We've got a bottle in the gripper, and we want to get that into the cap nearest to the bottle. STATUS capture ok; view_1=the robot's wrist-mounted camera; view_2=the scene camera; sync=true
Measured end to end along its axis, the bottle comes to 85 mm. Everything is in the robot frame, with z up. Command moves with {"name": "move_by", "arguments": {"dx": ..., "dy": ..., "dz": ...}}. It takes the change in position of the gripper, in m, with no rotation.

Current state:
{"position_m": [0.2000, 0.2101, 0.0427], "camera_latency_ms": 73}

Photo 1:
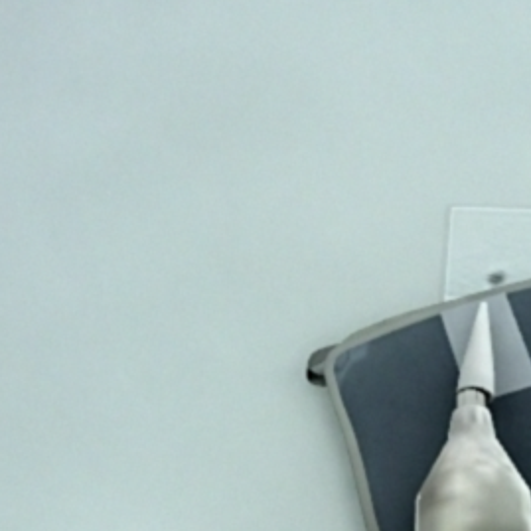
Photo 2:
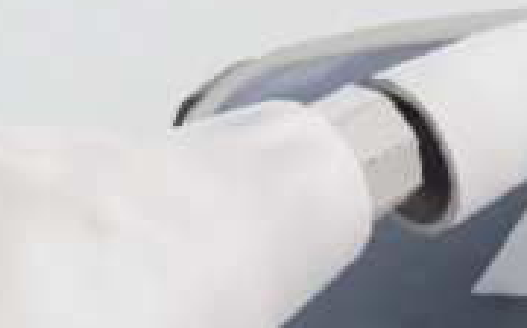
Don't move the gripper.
{"name": "move_by", "arguments": {"dx": 0.0000, "dy": 0.0000, "dz": 0.0000}}
